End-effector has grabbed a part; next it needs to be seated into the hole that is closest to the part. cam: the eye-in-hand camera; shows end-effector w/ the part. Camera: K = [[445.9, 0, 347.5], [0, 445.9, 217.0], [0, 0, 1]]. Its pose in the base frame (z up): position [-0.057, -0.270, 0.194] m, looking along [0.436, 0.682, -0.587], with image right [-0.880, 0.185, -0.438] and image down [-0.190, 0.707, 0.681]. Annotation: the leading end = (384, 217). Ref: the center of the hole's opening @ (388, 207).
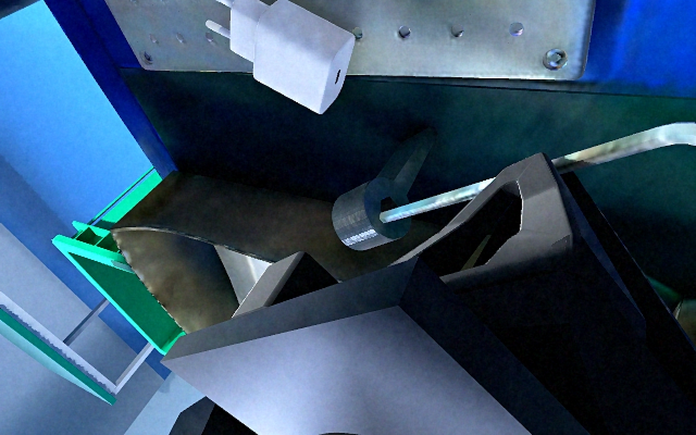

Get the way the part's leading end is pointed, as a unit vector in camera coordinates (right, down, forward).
[-0.53, 0.17, 0.83]
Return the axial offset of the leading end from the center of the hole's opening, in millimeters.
1.3 mm
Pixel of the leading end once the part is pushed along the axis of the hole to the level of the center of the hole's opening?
(382, 218)
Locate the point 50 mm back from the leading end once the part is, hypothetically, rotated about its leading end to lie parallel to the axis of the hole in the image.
(472, 182)
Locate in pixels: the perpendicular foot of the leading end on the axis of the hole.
(390, 207)
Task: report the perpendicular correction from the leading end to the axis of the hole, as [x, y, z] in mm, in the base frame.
[-0.1, 0.2, -7.4]
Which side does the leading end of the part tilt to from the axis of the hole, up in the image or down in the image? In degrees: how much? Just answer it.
up, 3°
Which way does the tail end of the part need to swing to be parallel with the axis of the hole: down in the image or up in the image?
up
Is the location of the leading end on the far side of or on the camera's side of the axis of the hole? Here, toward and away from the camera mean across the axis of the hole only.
camera's side
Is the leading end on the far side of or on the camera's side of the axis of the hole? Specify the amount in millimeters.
camera's side, 6.6 mm
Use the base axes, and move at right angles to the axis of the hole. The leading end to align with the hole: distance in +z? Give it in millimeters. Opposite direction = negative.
-7.4
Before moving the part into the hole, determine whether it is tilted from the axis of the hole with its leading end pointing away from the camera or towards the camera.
away
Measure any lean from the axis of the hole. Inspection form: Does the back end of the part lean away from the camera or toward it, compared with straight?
The back end leans 7° toward the camera.
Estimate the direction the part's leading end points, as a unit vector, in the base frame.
[0.80, 0.59, -0.13]
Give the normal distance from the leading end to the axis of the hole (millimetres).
7.4 mm
